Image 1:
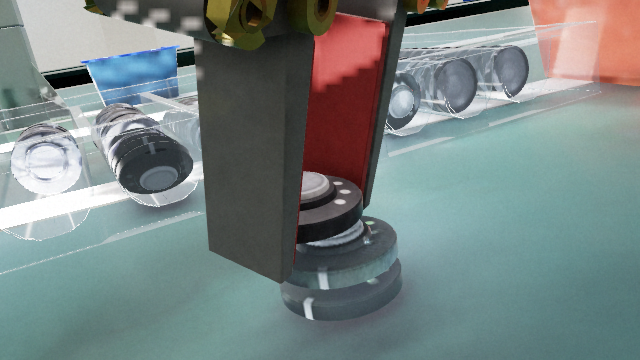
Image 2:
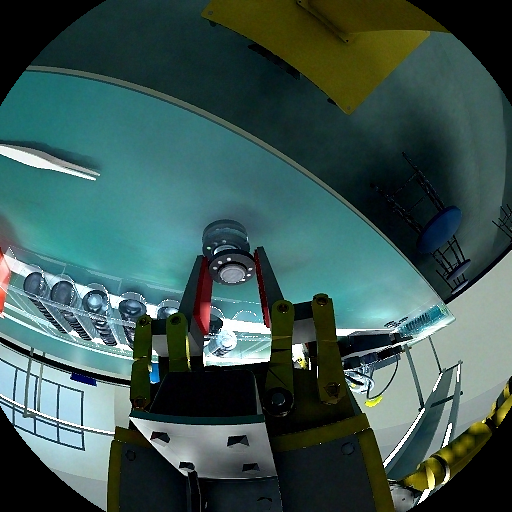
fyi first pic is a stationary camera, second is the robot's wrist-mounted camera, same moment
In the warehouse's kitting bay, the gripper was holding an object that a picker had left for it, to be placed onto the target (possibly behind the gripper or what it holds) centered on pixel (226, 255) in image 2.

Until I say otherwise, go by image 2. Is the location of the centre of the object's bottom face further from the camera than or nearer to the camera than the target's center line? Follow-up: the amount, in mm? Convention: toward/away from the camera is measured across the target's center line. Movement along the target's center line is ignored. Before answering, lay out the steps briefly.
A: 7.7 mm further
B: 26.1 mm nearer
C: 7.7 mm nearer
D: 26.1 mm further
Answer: Image 2: leading end at (232, 265), target at (226, 255)
Image 1: leading end at (299, 213), target at (330, 225)
Let g be the gap along the axis, d the offset away from image 2's camera, and s the offset to the right in image 2
s ≈ 3.8 mm
In image 2 it looks 8.1 mm out along the axis: 0.77 g + 0.64 d - 0.01 s = 8.1
In image 1 it looks -8.3 mm across the axis (right is positive): -0.76 d - 0.65 s = -8.3
Solving: g = 4.2 mm, d = 7.7 mm
Final answer: A
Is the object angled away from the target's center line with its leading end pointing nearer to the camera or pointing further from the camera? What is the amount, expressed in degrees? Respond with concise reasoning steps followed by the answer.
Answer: Leading end at (232, 265)
10 mm back along its center line: (232, 276)
If it were straight, that would be at (232, 276)
The difference has a component of 0.7 px nearer to the camera
At about 0.77 px/mm, that's 0.7 / 0.77 = 0.9 mm
Its back end leans asin(0.9 / 10) = 5° that way, so its leading end points further from the camera
Final answer: further, 5 degrees
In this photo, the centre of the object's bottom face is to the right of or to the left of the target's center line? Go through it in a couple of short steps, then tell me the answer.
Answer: Leading end at (232, 265), target at (226, 255)
Gap along the axis ≈ 4.2 mm
Pushed straight on, it lands at (231, 261)
Its miss has a component of 5.0 px to the right
Scale that way ≈ 1.33 px/mm
Offset = 5.0 / 1.33 = 3.8 mm
Final answer: right
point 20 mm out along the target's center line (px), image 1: (320, 158)
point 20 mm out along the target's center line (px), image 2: (227, 278)
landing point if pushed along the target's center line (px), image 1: (302, 226)
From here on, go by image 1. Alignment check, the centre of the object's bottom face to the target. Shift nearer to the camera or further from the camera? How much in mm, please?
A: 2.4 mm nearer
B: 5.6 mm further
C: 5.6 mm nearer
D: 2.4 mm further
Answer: A
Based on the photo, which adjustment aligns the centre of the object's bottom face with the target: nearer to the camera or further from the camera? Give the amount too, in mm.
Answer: nearer, 2.4 mm
